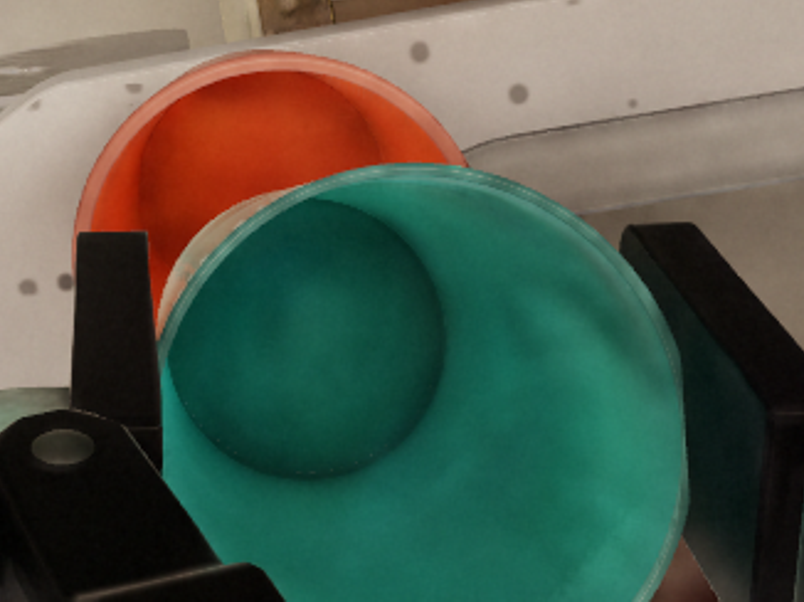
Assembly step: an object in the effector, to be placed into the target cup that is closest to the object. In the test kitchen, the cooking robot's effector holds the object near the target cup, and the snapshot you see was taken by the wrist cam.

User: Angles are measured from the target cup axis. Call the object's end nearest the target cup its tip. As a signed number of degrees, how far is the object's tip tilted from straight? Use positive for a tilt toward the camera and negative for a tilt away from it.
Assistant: -11°
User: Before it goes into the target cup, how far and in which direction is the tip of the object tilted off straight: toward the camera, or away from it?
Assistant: 11° away from the camera
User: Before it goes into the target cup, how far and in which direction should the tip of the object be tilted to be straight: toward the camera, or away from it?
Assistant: 11° toward the camera
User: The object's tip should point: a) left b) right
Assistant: b
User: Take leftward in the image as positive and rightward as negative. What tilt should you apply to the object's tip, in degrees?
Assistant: -7°
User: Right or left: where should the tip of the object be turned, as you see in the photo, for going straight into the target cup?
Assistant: right
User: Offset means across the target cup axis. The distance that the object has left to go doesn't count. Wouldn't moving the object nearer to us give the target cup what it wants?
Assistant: Yes
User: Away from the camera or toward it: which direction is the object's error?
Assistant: Away from the camera.
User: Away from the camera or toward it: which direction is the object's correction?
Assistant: Toward the camera.
